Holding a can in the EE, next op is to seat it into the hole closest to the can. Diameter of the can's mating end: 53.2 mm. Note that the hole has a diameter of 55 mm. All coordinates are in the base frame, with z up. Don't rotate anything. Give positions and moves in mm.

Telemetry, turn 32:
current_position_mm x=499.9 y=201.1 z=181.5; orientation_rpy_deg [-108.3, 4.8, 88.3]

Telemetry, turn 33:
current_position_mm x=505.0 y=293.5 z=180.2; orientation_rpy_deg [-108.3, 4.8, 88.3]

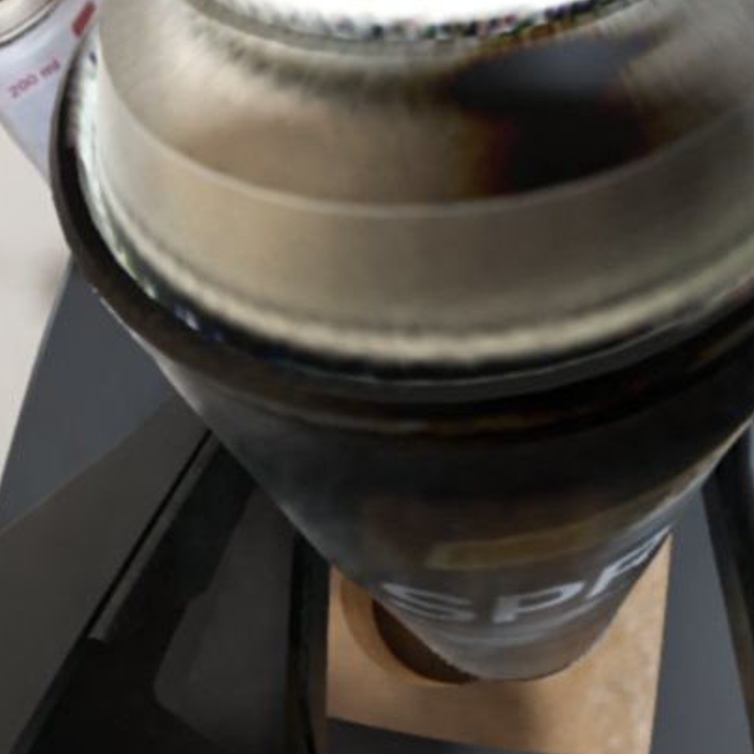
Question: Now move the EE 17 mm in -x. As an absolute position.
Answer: x=488.0 y=293.5 z=180.2
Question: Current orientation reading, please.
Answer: [-108.3, 4.8, 88.3]
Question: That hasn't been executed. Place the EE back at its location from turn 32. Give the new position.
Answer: x=499.9 y=201.1 z=181.5
